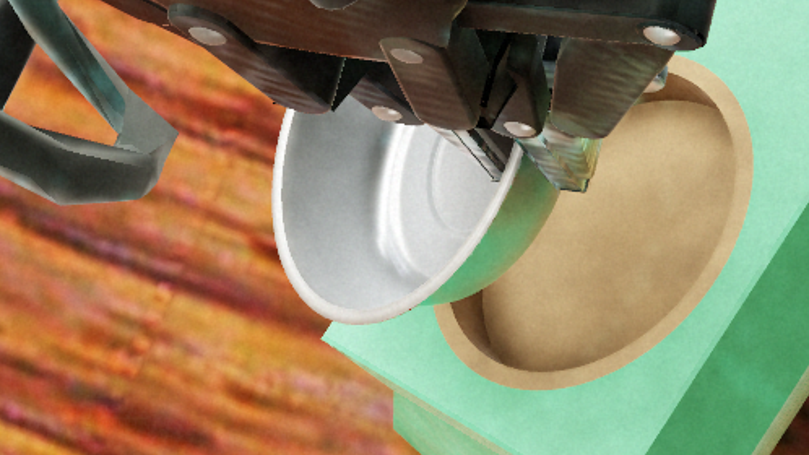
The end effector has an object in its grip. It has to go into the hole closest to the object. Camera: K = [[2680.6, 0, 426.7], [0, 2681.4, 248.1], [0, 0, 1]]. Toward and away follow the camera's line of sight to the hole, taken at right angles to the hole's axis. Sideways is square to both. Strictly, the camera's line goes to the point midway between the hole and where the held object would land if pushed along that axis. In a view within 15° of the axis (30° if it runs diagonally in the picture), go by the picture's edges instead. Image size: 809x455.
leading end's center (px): (483, 158)
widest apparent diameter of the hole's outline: 342 px
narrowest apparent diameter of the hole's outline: 240 px
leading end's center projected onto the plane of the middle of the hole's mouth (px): (570, 232)
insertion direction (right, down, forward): [0.58, 0.46, 0.68]
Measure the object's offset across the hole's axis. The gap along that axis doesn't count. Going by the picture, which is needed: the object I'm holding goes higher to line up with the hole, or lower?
higher
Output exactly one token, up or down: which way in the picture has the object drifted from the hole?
down
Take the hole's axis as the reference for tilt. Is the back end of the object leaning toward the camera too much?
No
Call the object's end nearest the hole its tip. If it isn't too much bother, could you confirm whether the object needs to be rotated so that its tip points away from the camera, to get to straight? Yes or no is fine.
Yes
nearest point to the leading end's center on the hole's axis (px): (499, 142)
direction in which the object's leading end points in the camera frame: [0.76, 0.27, 0.59]
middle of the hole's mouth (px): (586, 216)
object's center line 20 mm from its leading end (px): (403, 127)
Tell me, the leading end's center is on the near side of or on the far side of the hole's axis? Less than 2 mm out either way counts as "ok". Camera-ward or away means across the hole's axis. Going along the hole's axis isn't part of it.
ok
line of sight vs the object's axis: 53.2 degrees
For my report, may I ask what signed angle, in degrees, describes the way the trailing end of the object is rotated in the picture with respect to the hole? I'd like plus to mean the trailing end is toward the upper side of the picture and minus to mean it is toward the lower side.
-15.0°
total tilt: 15.5 degrees
